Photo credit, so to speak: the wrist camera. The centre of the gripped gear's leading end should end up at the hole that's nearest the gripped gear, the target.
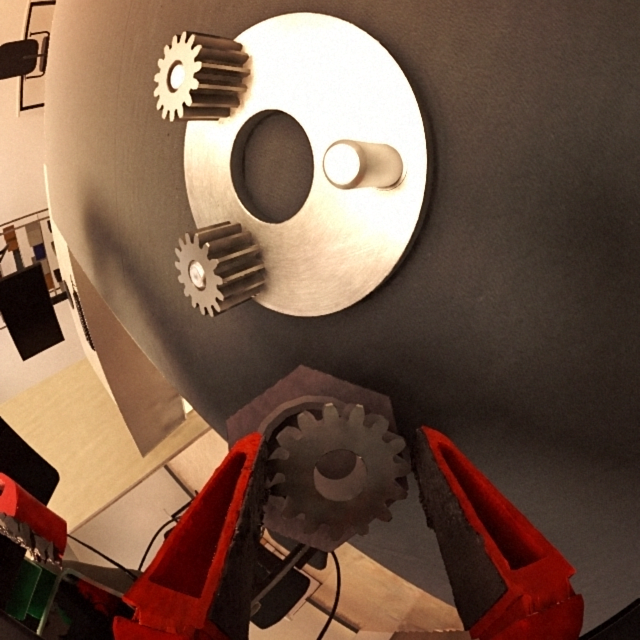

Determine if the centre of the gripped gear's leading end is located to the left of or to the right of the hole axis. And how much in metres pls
right, 0.0075 m

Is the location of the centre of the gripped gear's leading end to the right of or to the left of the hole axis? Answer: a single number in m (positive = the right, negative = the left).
0.0075

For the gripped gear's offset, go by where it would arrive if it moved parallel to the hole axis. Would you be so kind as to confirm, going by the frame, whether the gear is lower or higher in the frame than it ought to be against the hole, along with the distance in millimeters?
Lower, 1.0 mm

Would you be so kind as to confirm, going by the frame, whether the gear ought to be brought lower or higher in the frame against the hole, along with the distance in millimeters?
Higher, 1.0 mm

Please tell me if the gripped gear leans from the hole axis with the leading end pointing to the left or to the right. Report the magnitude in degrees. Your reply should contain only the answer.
left, 1.0°

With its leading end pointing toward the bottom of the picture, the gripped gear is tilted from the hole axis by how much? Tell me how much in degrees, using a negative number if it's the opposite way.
-12.7

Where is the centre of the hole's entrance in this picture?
(314, 457)

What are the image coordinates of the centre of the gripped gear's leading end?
(335, 459)

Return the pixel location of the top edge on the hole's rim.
(315, 401)

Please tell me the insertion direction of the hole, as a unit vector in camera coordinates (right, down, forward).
[0.01, 0.45, 0.89]

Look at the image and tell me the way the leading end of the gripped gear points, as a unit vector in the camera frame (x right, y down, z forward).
[-0.01, 0.25, 0.97]

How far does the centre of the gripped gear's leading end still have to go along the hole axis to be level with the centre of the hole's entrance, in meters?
Hard to tell when looking along the axis: roughly 0.0030 to 0.0160 m. A look from the side would settle it.

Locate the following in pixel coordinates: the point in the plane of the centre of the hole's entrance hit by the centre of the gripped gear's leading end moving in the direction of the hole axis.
(335, 460)

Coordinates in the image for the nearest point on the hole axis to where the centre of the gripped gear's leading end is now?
(314, 457)

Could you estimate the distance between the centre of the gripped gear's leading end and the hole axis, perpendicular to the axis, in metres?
0.0076 m
